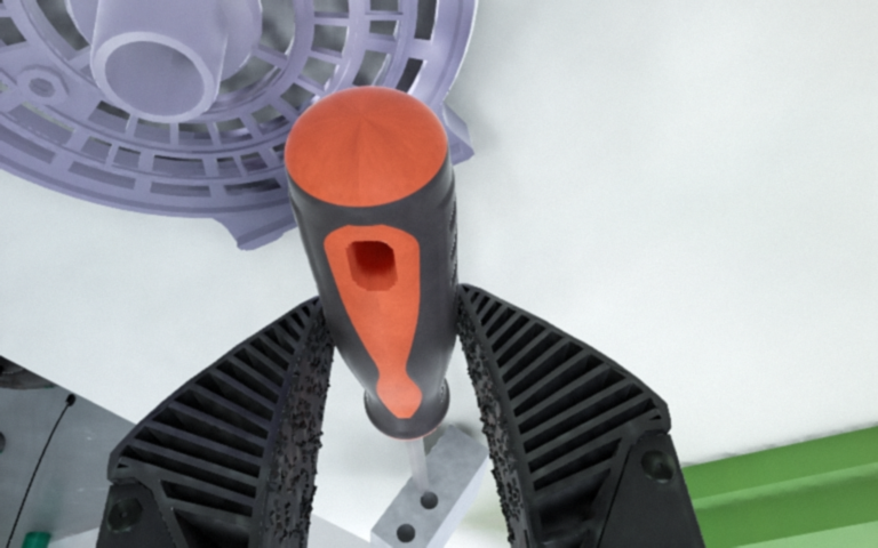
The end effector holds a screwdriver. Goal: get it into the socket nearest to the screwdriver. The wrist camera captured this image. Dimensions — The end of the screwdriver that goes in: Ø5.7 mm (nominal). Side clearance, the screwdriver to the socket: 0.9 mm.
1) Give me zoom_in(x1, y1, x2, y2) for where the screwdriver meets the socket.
zoom_in(370, 420, 490, 540)
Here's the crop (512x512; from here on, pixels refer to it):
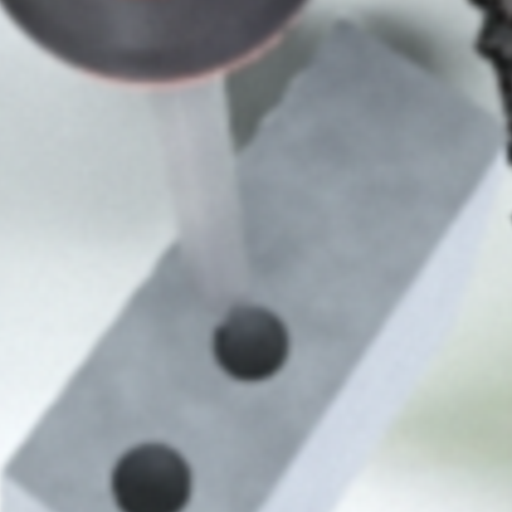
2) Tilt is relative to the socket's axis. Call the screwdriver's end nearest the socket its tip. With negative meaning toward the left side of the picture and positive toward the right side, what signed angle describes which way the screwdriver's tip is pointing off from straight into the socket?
+5°
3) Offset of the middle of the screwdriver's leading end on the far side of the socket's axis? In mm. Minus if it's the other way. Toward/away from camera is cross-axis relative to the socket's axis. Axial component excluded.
-0.6
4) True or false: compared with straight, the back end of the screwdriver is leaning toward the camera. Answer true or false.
true
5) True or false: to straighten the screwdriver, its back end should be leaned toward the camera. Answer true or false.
false
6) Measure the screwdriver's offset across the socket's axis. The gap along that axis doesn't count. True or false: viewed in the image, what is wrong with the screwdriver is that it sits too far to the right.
False
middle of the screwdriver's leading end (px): [222, 310]
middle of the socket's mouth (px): [250, 343]
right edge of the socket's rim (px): [289, 349]
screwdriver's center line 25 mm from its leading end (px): [210, 234]
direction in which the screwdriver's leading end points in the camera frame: [0.02, 0.57, 0.82]
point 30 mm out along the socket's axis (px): [274, 210]
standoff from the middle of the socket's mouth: 8.0 mm
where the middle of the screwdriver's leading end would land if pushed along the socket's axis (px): [217, 343]
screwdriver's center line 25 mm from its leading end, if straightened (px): [240, 196]
